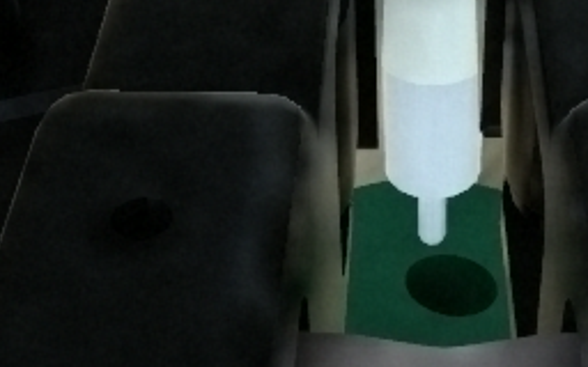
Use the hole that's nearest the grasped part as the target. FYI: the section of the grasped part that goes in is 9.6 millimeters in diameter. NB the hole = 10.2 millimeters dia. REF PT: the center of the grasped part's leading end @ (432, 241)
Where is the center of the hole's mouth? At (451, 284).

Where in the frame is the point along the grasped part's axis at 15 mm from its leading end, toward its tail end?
(433, 132)
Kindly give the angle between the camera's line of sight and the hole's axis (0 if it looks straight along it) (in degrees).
50
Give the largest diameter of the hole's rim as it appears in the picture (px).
94
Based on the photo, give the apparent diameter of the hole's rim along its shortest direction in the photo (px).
60
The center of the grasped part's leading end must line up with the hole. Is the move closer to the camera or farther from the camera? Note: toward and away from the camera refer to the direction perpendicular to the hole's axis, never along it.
farther
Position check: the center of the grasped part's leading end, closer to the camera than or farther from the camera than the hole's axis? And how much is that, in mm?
2.0 mm closer
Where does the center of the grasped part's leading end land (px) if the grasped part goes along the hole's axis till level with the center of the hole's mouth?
(423, 291)
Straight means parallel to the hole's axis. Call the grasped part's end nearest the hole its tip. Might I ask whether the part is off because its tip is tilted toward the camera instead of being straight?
No
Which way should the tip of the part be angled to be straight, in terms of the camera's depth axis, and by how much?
Toward the camera, 6°
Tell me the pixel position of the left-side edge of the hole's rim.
(405, 276)
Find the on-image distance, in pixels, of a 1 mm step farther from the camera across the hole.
5.9
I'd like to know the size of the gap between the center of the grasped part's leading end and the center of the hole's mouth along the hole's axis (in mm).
7.1
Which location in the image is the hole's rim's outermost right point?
(497, 293)
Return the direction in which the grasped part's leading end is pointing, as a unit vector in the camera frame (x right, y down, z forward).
[-0.01, 0.76, 0.65]
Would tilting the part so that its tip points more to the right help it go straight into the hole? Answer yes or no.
no
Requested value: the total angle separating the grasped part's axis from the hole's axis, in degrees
9
